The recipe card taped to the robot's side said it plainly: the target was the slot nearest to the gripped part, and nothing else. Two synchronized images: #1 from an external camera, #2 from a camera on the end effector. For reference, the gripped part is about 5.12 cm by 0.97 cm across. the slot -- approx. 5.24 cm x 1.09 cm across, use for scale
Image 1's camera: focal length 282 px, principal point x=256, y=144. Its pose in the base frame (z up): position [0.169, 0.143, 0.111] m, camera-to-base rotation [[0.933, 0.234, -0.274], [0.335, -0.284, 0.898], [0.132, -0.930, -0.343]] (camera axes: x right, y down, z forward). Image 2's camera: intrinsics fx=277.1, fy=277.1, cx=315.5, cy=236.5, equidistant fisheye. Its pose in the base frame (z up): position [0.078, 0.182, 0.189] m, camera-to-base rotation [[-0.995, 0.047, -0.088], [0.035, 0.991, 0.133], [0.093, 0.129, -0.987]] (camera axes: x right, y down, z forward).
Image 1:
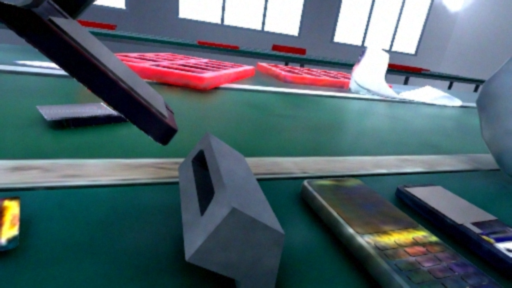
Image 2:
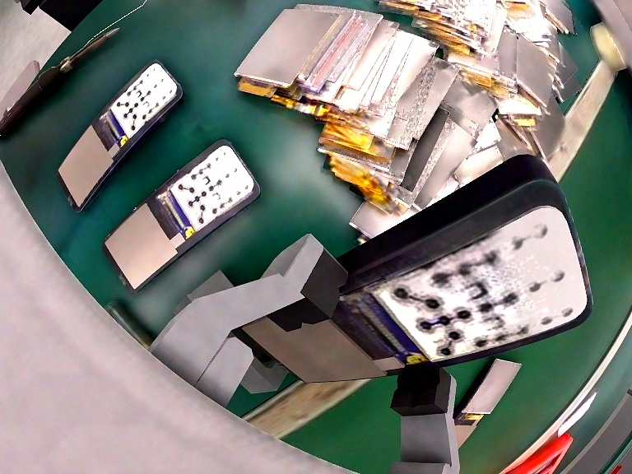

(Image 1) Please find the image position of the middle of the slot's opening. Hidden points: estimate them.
x=201, y=176
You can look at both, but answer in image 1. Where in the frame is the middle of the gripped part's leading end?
x=170, y=125
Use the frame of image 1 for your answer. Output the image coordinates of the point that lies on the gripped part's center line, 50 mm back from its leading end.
x=71, y=43
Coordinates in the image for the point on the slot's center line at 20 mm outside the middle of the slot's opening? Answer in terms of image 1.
x=167, y=157
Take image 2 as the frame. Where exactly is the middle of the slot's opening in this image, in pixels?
x=244, y=334
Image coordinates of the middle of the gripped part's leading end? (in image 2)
x=270, y=349
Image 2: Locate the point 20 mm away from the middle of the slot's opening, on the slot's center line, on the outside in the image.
x=263, y=326
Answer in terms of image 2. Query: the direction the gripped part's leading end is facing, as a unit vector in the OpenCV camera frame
[-0.63, 0.42, 0.66]
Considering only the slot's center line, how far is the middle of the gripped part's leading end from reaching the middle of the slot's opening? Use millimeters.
26.4 mm
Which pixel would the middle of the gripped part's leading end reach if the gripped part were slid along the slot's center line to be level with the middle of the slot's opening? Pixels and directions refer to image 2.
x=244, y=357
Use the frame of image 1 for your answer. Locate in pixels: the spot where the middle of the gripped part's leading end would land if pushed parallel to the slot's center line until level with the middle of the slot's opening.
x=213, y=152
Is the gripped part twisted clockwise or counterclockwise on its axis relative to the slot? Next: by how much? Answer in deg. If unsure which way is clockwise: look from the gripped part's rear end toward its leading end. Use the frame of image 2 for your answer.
counterclockwise, 5 degrees
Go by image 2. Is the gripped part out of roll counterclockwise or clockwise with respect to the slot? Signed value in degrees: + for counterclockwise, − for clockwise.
5
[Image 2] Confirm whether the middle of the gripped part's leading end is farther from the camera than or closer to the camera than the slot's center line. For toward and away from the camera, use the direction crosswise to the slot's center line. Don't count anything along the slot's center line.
closer
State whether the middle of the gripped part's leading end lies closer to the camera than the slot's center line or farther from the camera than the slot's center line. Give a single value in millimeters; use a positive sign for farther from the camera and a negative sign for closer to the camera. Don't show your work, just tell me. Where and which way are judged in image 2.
-6.6
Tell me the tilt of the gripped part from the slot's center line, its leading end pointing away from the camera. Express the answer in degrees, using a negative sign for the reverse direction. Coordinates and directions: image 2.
7
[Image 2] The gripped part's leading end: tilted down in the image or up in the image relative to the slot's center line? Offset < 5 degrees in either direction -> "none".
none
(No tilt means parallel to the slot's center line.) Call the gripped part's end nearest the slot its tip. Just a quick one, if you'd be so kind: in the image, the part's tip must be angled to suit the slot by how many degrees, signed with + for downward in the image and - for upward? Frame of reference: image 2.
+4°
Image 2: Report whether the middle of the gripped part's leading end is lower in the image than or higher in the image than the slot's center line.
lower
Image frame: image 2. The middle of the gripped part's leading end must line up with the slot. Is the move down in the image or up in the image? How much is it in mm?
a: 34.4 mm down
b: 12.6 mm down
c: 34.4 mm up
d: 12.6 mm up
d
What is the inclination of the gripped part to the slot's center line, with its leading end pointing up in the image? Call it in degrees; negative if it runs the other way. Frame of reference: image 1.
-8
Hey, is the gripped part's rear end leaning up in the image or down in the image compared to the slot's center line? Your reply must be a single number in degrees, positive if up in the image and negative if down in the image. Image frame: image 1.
8
